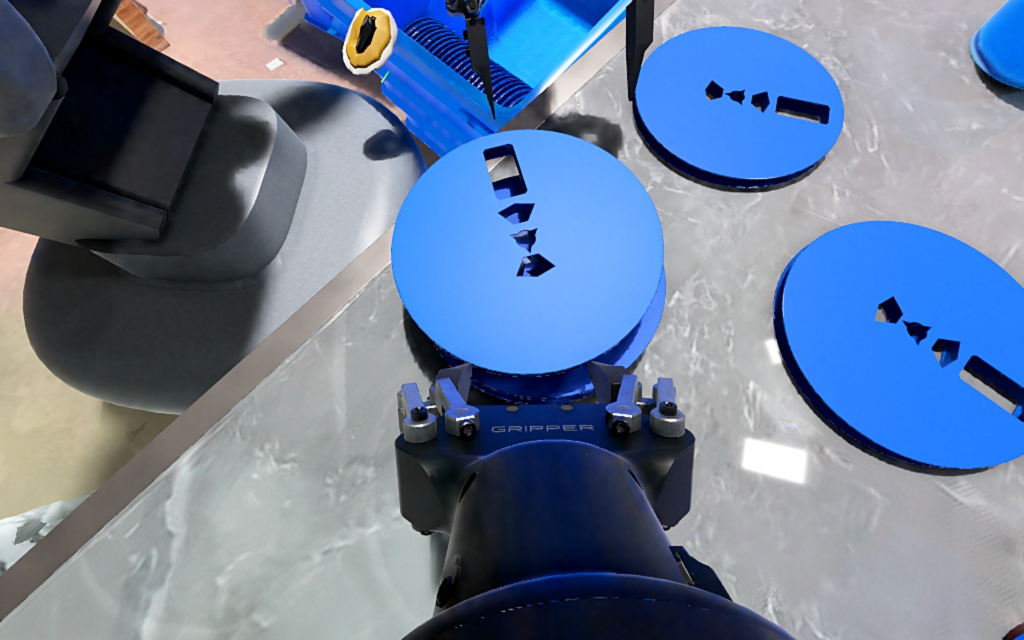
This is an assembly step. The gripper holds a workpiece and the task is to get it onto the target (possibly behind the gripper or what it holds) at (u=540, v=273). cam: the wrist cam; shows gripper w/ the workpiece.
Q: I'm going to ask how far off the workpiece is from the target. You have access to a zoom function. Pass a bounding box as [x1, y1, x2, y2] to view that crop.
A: [280, 80, 740, 540]
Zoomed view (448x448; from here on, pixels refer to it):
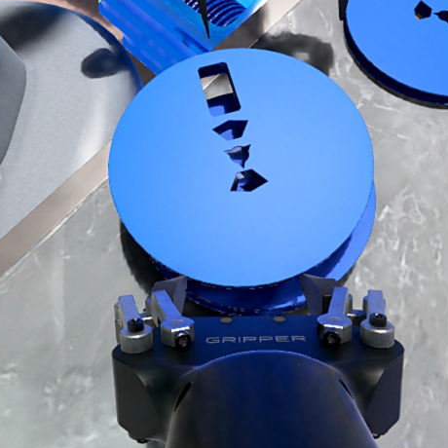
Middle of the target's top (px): [254, 188]
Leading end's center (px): [239, 162]
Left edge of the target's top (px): [135, 185]
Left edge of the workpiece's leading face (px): [114, 159]
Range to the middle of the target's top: 27.5 cm
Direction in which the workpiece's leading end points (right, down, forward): [0.04, 0.29, 0.95]
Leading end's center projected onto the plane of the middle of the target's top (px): [239, 176]
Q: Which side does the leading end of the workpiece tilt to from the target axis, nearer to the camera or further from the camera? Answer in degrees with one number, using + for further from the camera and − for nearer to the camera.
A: 1
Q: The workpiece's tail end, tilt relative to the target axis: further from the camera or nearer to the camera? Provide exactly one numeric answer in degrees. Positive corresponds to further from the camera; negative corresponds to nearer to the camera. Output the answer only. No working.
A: -1
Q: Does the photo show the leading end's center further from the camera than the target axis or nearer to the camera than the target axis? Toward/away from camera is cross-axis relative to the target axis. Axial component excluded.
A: Further
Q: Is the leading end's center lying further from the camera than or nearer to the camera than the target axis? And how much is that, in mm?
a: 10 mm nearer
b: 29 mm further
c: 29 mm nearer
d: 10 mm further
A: d
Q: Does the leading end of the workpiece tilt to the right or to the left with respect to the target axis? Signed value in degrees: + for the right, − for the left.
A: 0
